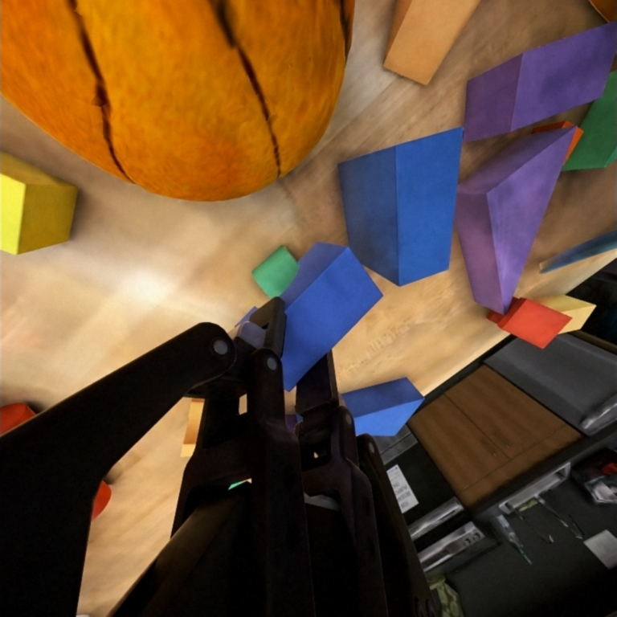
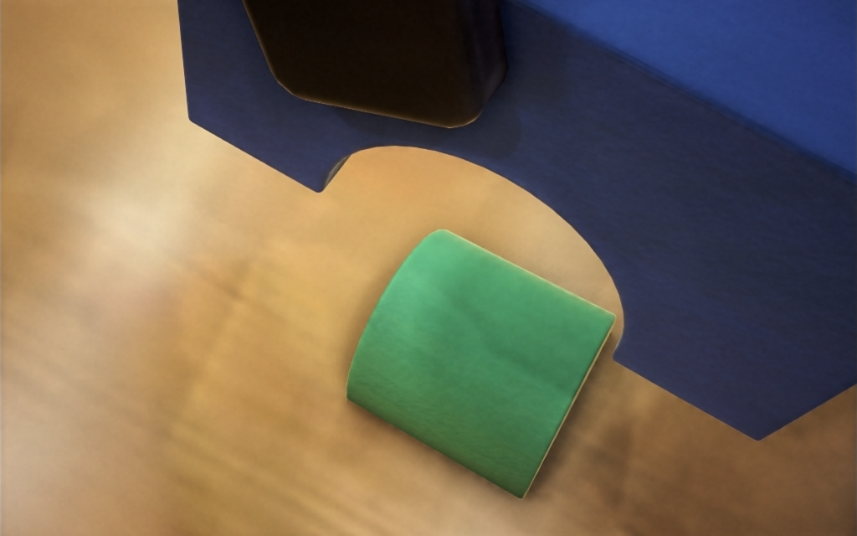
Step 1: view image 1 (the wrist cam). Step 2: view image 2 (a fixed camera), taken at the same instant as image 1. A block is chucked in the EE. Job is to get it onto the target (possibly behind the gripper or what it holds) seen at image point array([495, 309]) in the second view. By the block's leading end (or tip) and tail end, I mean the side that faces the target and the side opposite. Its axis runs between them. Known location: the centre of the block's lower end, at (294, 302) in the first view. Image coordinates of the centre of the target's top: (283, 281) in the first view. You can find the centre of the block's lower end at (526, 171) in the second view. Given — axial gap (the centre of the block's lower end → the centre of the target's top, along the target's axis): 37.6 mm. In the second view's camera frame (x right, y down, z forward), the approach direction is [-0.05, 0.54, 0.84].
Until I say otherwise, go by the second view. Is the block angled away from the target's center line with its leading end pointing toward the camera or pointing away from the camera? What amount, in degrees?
Away, 1°
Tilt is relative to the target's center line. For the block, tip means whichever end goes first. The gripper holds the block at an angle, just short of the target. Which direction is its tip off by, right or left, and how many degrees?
Left, 9 degrees
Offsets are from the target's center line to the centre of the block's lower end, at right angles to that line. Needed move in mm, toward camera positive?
-1.9 mm
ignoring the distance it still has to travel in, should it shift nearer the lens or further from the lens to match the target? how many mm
further from the lens, 1.9 mm
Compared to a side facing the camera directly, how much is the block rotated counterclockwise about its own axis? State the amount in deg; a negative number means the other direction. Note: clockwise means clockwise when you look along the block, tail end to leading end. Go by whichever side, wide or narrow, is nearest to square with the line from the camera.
-4
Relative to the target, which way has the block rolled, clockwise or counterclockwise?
Counterclockwise
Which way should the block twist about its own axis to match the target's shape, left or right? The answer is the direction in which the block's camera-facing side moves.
Left
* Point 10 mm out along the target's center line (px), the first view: (285, 285)
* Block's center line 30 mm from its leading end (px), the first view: (310, 319)
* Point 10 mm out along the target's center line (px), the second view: (502, 276)
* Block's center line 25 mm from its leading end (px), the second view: (598, 23)
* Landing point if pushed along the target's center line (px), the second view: (493, 318)
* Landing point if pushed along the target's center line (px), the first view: (285, 282)
